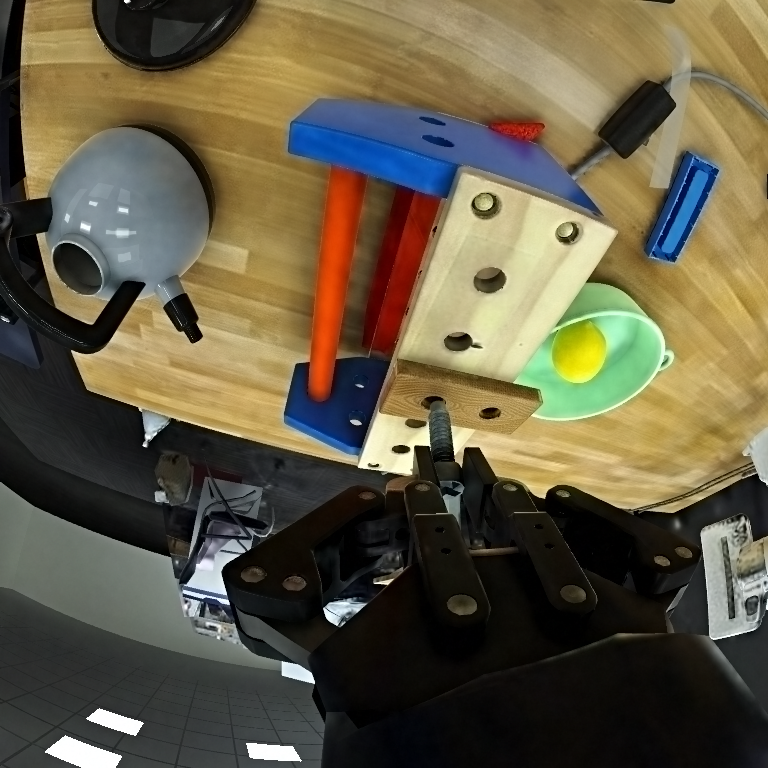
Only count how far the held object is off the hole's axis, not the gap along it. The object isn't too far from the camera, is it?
No, it isn't.
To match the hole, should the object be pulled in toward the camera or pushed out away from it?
Pushed out
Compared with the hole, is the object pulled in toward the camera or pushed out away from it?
Pulled in
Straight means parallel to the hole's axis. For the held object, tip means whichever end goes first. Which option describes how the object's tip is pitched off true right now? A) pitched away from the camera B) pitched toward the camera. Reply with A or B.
A
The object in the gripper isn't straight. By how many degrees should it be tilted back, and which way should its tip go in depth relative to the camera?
10°, tip toward the camera
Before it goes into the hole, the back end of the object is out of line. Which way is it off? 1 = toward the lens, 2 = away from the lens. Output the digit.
1
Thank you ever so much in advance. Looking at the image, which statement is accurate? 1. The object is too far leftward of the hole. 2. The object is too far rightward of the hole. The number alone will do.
2
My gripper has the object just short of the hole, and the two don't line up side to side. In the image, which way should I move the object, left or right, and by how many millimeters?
Left, 2 mm
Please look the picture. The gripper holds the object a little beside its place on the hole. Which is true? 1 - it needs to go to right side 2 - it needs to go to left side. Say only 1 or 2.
2
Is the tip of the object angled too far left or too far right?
Too far left
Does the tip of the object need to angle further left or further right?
Further right
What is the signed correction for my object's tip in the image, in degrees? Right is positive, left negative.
2°
